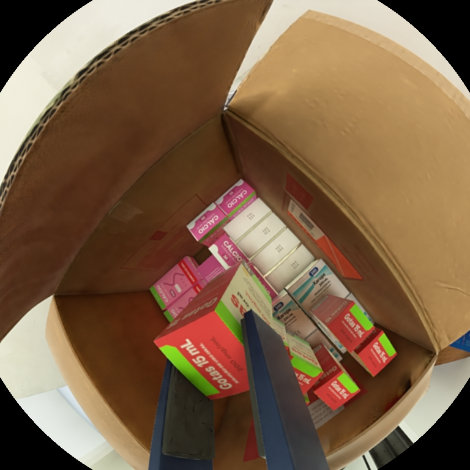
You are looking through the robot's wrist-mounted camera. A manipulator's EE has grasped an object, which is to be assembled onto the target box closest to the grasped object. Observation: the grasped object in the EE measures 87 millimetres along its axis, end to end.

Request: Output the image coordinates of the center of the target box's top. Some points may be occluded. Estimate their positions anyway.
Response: [255, 288]
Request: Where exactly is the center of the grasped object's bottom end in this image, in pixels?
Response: [240, 289]
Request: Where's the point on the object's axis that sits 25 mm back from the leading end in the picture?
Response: [236, 302]
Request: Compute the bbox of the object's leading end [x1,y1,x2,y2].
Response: [210, 258, 271, 317]
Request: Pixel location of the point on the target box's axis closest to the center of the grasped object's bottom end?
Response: [241, 296]
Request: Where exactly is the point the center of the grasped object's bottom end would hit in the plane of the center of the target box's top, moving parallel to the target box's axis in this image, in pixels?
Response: [255, 284]
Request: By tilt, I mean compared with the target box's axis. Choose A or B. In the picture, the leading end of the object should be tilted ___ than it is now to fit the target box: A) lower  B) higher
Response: A
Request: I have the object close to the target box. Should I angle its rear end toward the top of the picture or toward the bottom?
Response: Top
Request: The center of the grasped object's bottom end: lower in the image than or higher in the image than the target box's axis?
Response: higher
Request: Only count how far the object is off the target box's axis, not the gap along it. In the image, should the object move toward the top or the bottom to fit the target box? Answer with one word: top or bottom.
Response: bottom
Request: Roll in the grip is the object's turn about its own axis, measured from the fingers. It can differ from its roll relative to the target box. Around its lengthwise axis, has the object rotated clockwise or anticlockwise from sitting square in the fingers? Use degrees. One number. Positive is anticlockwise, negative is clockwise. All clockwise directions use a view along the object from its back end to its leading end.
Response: 0
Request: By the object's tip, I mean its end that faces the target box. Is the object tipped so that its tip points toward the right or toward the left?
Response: Its tip points toward the left.
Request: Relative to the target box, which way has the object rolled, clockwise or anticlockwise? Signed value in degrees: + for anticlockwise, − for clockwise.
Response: -7
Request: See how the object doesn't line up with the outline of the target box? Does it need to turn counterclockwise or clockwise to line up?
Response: counterclockwise
